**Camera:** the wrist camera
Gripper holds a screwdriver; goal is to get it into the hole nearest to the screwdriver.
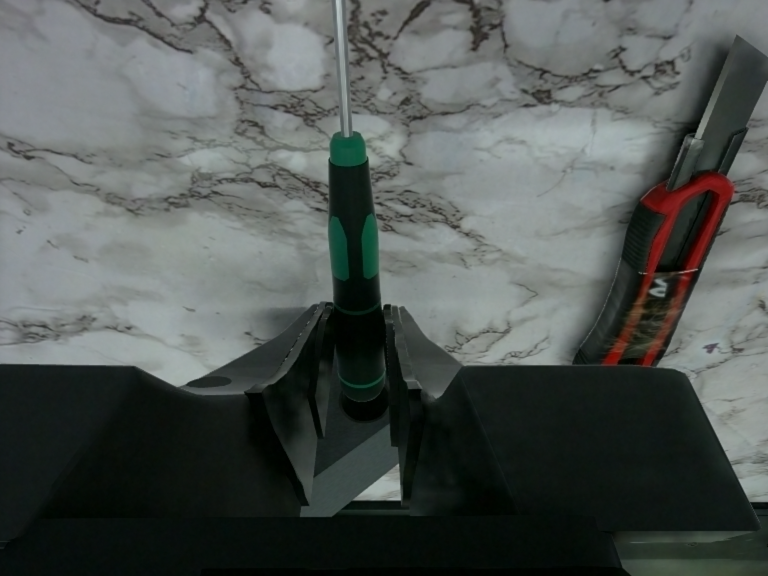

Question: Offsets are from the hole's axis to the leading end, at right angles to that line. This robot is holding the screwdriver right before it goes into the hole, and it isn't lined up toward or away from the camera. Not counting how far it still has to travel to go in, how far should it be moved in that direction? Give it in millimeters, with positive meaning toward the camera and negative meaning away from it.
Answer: +2 mm

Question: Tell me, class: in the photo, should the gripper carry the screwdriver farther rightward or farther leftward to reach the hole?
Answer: It should carry it farther rightward.

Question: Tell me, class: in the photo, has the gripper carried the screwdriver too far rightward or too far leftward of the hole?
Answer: It has carried it too far leftward.
